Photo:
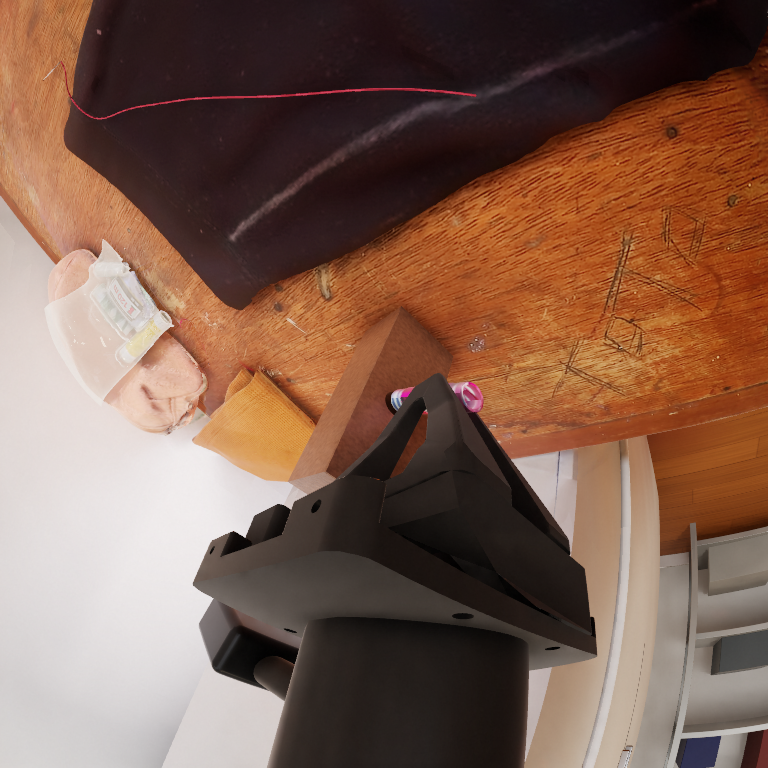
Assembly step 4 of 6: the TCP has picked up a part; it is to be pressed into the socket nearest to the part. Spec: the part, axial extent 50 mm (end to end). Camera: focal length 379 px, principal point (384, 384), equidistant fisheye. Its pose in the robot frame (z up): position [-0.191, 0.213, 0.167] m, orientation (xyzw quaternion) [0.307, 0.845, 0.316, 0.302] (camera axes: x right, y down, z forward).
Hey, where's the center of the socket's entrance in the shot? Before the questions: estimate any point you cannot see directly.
(397, 404)
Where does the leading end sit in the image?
(401, 401)
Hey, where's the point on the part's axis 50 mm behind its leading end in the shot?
(473, 397)
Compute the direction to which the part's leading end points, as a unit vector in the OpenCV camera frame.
[-0.49, 0.07, 0.87]
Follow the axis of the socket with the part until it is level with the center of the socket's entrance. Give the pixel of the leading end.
(396, 403)
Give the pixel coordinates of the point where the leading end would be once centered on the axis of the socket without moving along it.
(402, 402)
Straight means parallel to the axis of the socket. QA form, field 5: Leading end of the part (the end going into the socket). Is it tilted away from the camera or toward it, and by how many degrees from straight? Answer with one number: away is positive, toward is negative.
16°
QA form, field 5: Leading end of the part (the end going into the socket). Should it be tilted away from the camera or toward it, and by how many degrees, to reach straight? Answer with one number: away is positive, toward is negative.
-16°
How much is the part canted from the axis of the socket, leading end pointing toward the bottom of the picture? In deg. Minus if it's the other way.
-11
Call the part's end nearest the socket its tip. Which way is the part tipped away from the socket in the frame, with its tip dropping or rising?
rising
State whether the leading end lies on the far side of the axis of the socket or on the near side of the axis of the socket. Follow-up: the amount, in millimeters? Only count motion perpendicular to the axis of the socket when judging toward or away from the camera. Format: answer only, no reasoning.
near side, 0.5 mm
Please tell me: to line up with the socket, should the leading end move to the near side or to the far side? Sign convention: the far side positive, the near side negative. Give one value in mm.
0.5
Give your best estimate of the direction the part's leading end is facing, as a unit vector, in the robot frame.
[0.94, 0.00, -0.33]
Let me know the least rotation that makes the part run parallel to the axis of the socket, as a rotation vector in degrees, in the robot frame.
[0, -19, 0]
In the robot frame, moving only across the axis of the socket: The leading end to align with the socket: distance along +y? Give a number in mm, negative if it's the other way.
0.8
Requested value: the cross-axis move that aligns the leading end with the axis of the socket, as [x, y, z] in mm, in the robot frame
[0.0, 0.8, 0.0]
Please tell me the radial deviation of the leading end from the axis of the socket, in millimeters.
0.8 mm
